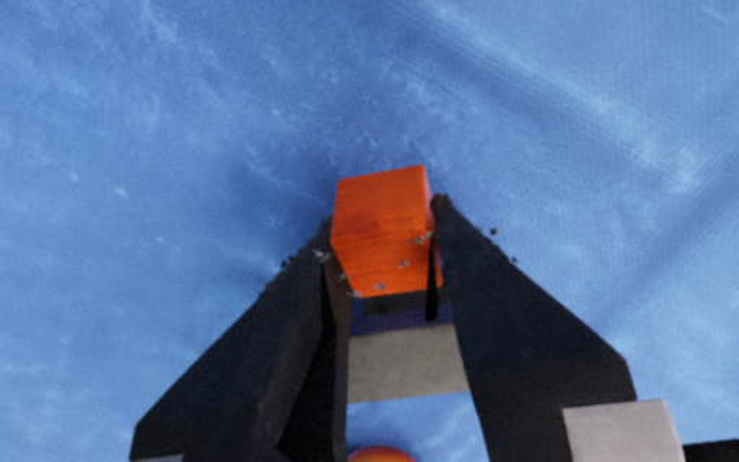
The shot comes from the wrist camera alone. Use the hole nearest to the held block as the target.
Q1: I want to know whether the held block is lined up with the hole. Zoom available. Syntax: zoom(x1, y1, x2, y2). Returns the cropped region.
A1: zoom(250, 130, 550, 430)
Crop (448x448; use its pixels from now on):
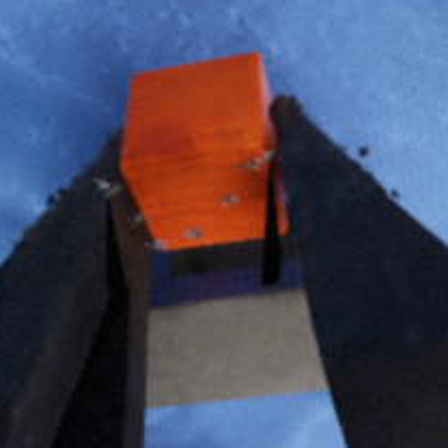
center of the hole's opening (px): (234, 228)
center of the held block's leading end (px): (222, 195)
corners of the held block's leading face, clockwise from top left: (165, 159), (283, 140), (288, 236), (157, 253)
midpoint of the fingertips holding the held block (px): (208, 147)
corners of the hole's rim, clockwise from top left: (179, 200), (294, 182), (297, 259), (167, 278)
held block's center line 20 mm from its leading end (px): (198, 124)
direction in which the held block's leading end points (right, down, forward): [0.26, 0.69, 0.68]
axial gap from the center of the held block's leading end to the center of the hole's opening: 13.7 mm
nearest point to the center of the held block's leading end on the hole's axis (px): (218, 176)
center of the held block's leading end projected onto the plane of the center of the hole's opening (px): (238, 247)
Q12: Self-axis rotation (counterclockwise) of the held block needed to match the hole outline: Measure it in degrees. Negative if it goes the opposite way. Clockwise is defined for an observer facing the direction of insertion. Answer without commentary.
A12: 0.5
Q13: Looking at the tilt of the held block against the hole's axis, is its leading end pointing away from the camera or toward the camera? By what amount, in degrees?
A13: away, 12.4°
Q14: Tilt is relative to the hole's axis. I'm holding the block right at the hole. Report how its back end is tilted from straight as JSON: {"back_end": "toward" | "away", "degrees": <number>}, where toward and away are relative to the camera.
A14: {"back_end": "toward", "degrees": 12.4}
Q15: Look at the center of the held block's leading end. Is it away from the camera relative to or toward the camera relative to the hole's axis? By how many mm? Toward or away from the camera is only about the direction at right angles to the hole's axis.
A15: toward, 7.0 mm
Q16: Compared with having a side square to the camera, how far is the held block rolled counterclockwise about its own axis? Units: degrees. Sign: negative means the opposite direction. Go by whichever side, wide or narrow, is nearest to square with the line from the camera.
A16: -14.8
